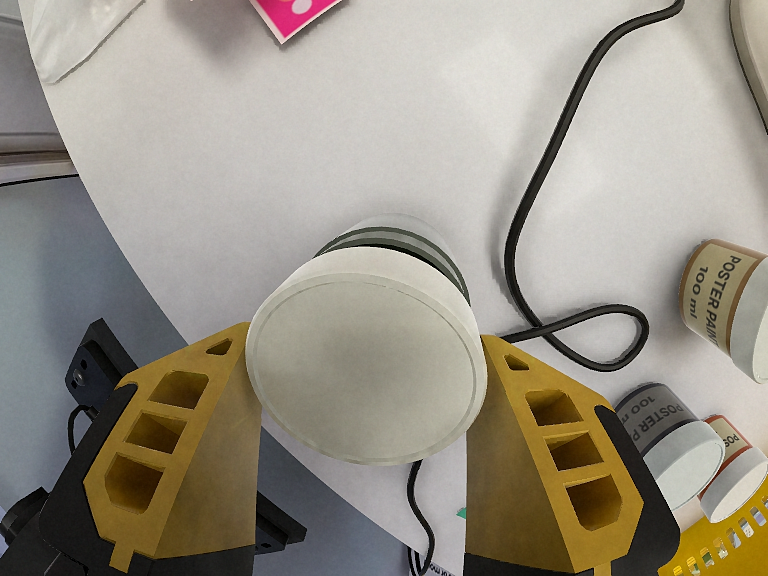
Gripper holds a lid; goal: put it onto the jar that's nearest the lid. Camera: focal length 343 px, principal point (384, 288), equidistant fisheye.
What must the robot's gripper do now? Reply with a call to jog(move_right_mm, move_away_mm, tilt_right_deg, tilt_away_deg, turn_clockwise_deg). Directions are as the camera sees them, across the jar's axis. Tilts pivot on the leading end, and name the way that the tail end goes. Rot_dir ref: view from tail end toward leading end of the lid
jog(0.1, -4.0, 0, -5, 0)
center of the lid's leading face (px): (370, 352)
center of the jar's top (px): (376, 332)
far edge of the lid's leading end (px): (348, 423)
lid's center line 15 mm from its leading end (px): (359, 389)
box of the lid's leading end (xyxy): [269, 246, 479, 428]
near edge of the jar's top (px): (403, 240)
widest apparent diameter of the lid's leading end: 213 px
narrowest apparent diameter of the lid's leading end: 178 px
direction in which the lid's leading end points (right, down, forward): [0.13, -0.38, 0.92]
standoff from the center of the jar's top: 3.9 mm
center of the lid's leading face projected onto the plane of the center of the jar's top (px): (372, 345)
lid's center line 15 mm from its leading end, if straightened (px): (360, 384)
